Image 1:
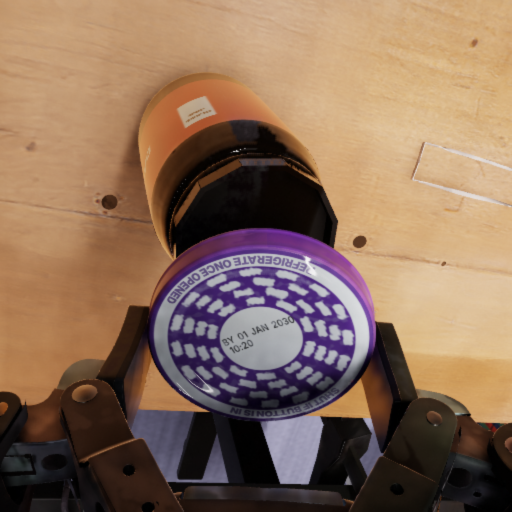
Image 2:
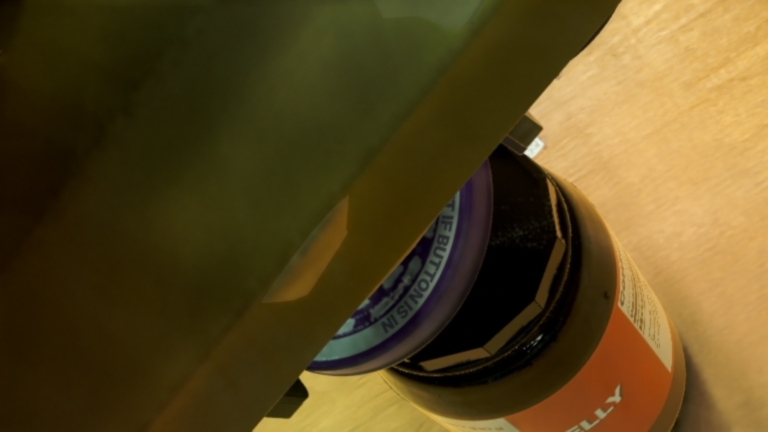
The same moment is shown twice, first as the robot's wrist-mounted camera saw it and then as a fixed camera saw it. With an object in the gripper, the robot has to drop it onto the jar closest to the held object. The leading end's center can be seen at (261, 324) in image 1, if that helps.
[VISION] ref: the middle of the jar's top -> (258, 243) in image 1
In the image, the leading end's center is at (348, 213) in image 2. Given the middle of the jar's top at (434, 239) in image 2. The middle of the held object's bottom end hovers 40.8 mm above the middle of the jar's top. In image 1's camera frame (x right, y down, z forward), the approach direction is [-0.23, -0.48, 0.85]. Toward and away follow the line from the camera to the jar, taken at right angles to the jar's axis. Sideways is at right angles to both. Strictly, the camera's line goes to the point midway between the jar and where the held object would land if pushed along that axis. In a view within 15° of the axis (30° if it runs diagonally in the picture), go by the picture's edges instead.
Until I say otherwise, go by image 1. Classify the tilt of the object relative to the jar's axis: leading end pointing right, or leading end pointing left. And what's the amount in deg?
14° right
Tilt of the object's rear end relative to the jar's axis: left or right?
Left
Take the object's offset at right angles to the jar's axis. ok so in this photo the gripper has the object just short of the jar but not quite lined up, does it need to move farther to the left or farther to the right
farther to the right
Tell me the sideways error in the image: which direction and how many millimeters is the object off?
Left, 10.0 mm
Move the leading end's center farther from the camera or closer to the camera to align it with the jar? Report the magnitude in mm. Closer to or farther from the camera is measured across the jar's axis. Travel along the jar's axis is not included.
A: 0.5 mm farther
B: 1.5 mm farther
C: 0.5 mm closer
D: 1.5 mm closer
D
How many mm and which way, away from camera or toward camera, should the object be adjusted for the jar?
1.5 mm toward the camera.
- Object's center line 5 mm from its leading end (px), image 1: (261, 335)
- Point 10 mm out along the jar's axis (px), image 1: (265, 257)
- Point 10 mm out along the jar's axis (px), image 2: (418, 223)
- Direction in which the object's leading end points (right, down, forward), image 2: [0.52, 0.16, 0.84]
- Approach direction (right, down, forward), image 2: [0.40, 0.37, 0.84]
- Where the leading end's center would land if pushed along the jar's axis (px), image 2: (421, 278)
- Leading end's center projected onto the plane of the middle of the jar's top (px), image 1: (234, 258)
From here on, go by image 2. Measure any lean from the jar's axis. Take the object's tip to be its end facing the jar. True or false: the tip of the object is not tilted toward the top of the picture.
False
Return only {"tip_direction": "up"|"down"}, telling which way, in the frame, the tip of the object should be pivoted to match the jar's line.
{"tip_direction": "down"}
